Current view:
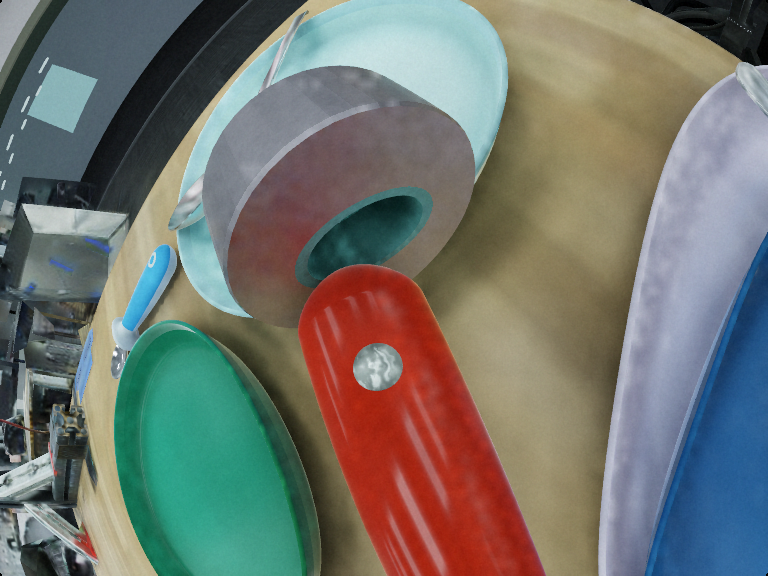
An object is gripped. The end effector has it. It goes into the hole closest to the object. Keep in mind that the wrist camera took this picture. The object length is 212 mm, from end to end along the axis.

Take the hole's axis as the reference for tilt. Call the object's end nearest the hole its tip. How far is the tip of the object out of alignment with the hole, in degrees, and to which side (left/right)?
11 degrees, right
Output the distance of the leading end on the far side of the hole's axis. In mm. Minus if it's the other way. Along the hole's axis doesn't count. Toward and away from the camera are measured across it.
2.2
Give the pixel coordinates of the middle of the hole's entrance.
(367, 239)
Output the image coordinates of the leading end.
(343, 270)
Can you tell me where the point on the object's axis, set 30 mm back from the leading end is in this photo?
(425, 477)
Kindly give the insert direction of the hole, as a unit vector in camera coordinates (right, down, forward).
[-0.53, -0.72, 0.44]
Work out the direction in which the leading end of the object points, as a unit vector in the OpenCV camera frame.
[-0.35, -0.81, 0.47]
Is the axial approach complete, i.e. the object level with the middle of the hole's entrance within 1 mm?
Yes
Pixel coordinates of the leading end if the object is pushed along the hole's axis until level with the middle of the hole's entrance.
(342, 268)
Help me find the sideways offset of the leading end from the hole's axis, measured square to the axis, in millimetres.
5.8 mm
